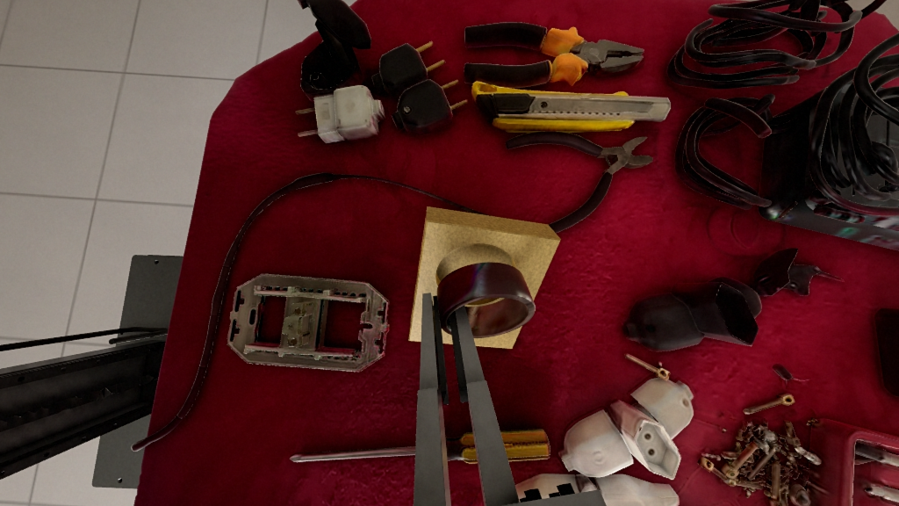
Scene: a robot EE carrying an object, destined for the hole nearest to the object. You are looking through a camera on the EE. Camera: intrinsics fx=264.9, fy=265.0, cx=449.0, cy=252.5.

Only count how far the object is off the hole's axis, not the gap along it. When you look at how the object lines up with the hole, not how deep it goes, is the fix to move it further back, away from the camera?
Yes
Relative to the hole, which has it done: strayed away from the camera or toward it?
toward
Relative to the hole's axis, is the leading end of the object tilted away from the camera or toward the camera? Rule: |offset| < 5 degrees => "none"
toward
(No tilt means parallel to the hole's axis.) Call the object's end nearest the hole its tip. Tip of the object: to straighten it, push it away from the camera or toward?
Away
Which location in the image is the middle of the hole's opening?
(476,276)
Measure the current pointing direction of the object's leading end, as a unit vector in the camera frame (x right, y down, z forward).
[-0.12, -0.74, 0.66]
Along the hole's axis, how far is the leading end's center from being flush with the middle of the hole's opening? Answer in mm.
17 mm
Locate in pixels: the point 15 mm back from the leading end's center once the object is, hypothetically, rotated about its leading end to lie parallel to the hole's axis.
(485,309)
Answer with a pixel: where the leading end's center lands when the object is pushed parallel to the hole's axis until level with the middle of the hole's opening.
(476,269)
